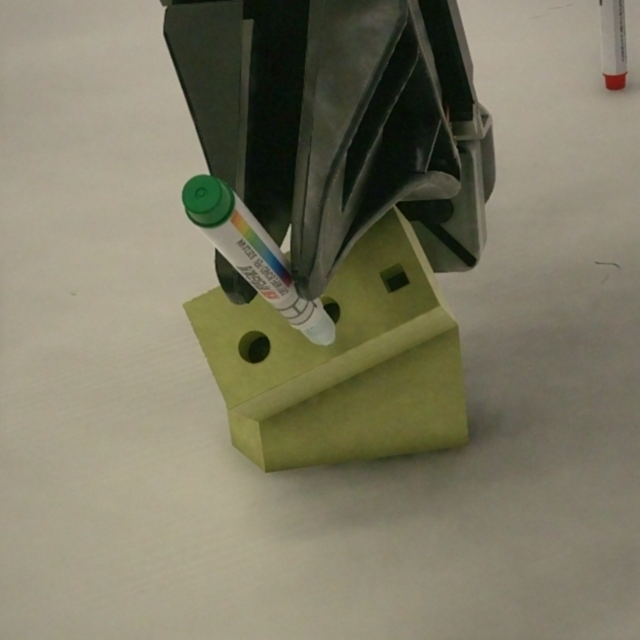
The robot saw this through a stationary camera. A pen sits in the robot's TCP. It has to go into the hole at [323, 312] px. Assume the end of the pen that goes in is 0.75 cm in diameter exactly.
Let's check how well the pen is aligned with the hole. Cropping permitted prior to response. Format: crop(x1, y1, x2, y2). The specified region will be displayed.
crop(250, 280, 390, 420)
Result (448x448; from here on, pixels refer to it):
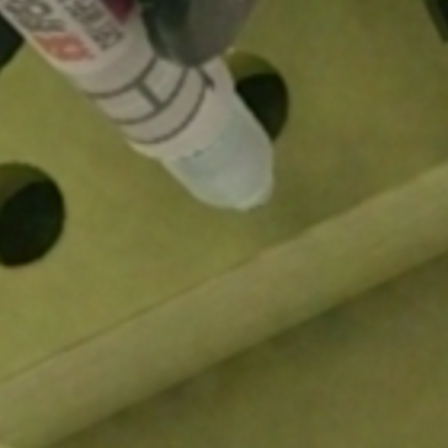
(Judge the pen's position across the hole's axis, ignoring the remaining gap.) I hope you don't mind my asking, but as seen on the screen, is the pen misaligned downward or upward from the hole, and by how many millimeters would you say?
Downward, 8 mm
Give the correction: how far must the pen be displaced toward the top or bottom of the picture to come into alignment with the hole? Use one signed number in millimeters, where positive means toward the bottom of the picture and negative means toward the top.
-8 mm
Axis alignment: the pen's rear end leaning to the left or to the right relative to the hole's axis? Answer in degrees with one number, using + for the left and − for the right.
0
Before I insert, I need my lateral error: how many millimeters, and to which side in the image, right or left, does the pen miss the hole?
2 mm, right
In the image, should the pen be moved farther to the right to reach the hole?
No
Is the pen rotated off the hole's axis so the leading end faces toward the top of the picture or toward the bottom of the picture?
Down
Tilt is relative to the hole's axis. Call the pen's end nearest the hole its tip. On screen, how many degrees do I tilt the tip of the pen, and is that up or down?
6°, up
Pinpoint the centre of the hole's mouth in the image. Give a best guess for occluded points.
(236, 104)
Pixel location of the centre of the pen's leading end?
(257, 195)
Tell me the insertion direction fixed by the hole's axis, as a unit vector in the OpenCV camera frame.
[0.20, 0.15, 0.97]
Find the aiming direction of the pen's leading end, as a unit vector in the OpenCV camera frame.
[0.21, 0.24, 0.95]
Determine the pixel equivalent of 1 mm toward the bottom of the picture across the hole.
11.5
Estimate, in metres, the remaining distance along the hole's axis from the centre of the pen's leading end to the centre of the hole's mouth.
Unclear when looking along the axis: about 0.000 to 0.013 m. A look from the side would help.
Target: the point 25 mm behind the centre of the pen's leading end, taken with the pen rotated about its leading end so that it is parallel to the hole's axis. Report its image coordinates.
(196, 154)
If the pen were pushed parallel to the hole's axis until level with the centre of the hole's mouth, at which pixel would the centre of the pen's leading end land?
(261, 198)
